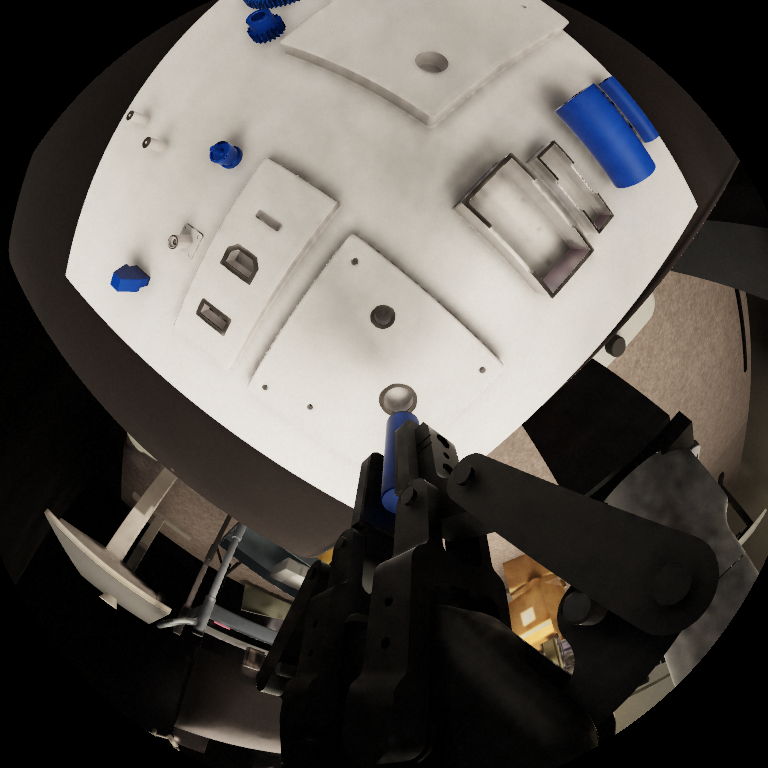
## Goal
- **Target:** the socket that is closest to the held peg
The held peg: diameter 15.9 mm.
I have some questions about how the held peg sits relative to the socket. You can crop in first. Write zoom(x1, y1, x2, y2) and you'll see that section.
zoom(350, 360, 450, 460)
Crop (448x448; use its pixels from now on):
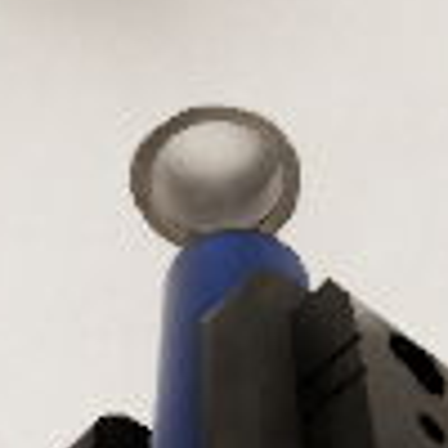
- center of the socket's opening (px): [217, 182]
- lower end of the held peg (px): [236, 288]
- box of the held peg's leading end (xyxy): [163, 226, 309, 347]
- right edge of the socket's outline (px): [284, 179]
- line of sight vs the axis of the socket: 28.8 degrees
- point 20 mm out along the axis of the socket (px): [220, 266]
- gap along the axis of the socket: 28.3 mm
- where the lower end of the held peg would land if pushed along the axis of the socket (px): [230, 165]
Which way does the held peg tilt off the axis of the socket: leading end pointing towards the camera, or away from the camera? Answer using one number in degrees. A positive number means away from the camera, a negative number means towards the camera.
-0.3
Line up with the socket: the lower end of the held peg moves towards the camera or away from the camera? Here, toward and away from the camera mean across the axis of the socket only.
away
